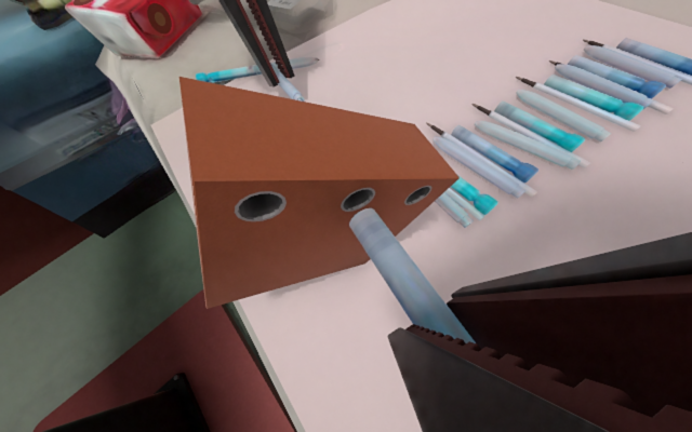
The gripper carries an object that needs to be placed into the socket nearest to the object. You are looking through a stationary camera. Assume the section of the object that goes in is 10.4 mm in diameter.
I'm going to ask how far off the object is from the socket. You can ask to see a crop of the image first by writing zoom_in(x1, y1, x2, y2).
zoom_in(290, 120, 470, 300)
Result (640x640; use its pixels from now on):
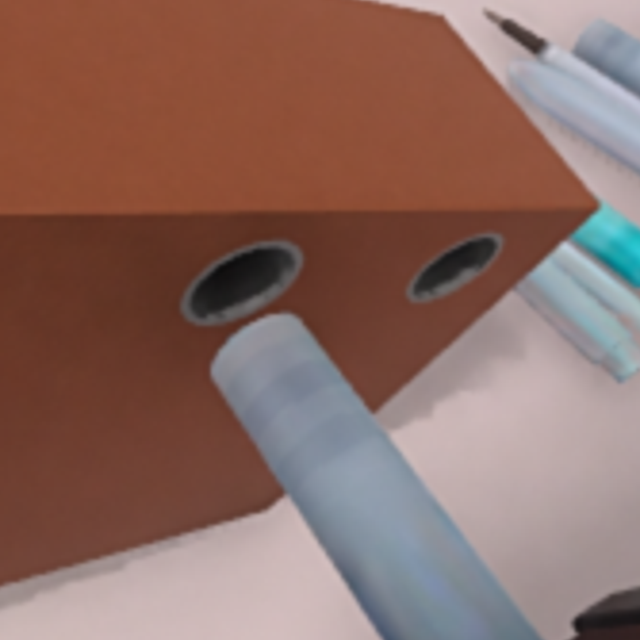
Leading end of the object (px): (256, 350)
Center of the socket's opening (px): (242, 285)
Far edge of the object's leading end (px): (268, 370)
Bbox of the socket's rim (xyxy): [189, 246, 294, 319]
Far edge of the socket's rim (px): (254, 308)
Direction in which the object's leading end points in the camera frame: [-0.48, -0.72, 0.50]
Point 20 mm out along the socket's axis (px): (334, 456)
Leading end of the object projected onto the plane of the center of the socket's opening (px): (230, 299)
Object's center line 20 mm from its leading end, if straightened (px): (351, 532)
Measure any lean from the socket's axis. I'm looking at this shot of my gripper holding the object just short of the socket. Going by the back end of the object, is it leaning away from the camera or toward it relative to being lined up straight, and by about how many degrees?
Toward the camera, 4°
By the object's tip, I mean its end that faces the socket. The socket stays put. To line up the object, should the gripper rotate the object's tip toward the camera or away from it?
Rotate the tip 4° toward the camera.
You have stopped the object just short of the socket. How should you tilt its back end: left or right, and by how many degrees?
Left, 7°
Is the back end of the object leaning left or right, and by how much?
Right, 7°
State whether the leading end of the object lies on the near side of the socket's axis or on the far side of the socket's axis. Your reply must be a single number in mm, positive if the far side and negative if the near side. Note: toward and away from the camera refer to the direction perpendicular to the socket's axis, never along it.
1.6
